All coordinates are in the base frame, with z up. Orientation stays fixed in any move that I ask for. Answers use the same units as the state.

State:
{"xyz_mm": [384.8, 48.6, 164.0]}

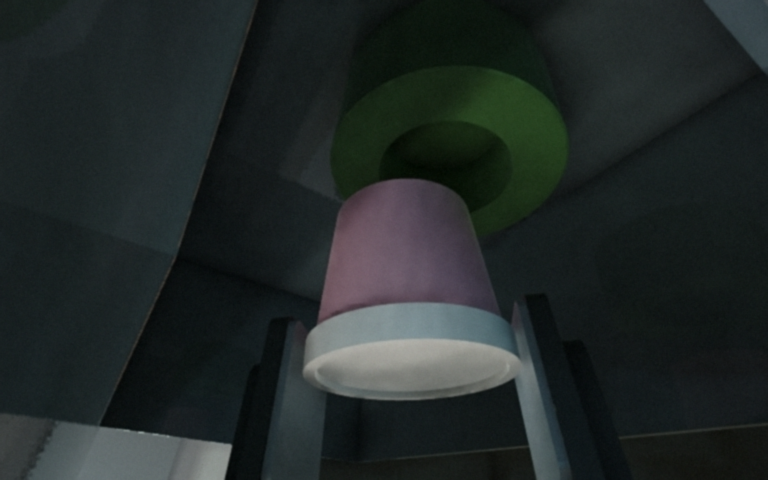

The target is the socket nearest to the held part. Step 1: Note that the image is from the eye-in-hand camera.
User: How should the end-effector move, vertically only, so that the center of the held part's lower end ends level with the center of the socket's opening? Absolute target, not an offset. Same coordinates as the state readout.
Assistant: [384.8, 48.6, 137.1]

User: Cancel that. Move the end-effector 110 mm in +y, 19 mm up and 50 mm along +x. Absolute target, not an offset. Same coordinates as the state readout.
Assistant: [434.8, 158.6, 183.0]
